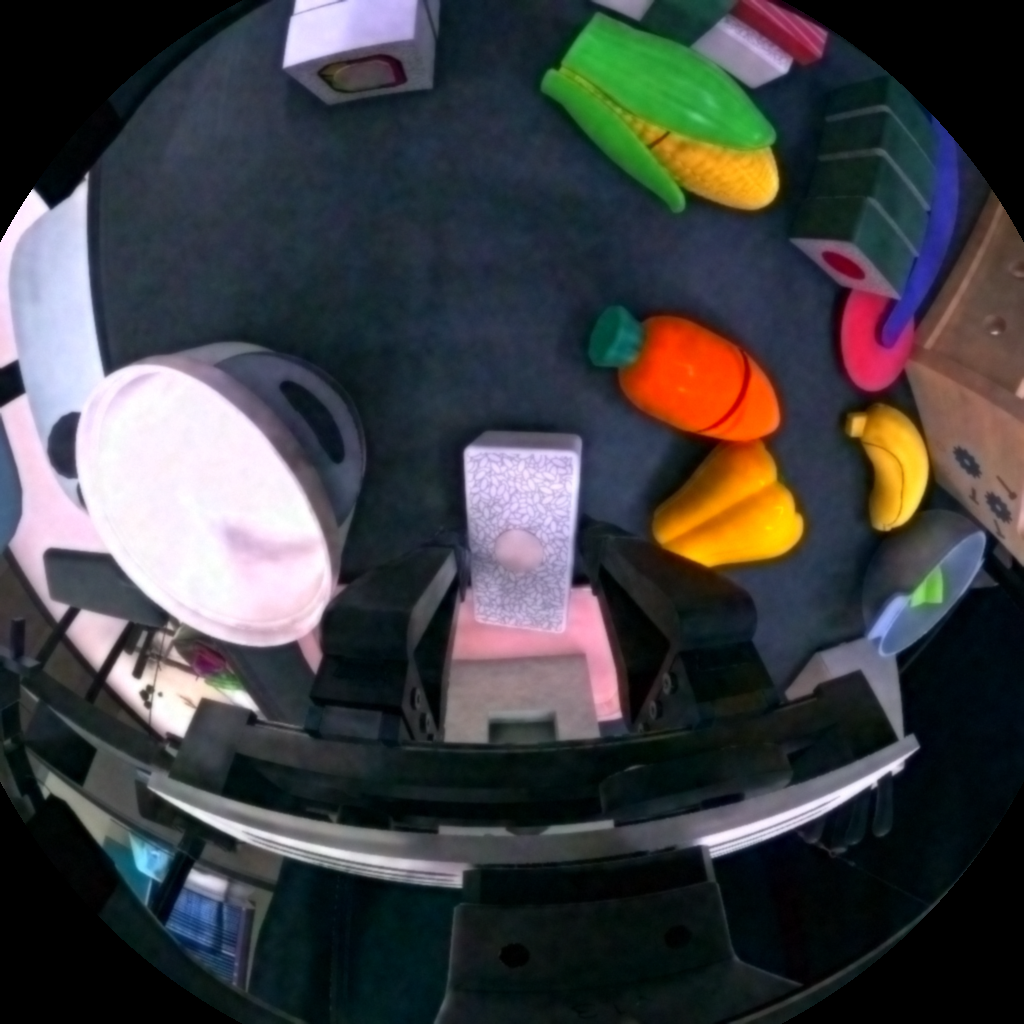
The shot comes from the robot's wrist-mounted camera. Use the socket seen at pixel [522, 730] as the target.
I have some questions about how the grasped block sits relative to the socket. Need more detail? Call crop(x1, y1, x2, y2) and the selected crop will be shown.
crop(240, 300, 790, 850)
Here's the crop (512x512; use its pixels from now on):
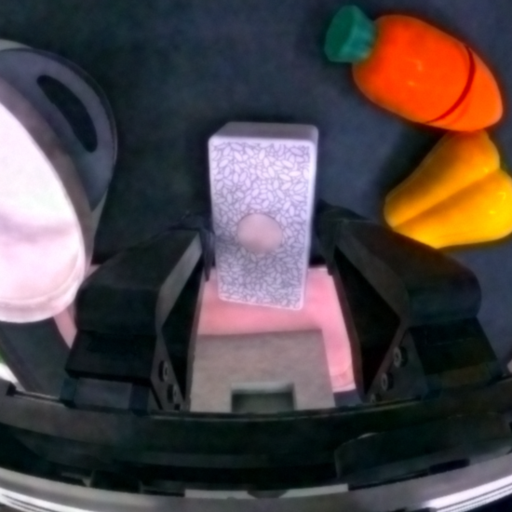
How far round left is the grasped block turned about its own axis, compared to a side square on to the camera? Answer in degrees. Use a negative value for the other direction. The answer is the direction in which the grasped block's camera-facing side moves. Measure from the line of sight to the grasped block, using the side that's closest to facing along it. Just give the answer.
+10
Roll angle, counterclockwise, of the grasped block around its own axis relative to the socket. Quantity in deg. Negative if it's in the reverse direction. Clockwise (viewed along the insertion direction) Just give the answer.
-13
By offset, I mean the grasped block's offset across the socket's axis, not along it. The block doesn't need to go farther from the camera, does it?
No, it doesn't.
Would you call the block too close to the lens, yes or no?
No
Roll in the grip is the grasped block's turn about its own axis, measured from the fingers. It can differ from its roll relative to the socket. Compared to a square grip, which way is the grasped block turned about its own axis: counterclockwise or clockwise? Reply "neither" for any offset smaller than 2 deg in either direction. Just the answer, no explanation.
Clockwise
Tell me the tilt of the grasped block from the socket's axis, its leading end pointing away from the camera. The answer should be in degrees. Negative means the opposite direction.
-10
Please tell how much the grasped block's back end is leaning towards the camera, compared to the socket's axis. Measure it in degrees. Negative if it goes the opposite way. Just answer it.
-10
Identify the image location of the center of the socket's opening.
x=263, y=400
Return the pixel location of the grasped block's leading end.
x=264, y=290
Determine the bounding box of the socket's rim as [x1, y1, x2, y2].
[230, 380, 298, 420]
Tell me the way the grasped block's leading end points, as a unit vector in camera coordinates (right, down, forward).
[0.02, 0.91, 0.42]
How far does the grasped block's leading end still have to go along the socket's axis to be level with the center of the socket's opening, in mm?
75.9 mm
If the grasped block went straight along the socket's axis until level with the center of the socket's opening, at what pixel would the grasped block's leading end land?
x=263, y=372
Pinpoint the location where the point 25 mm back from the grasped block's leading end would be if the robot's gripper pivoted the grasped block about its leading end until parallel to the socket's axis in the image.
x=265, y=248
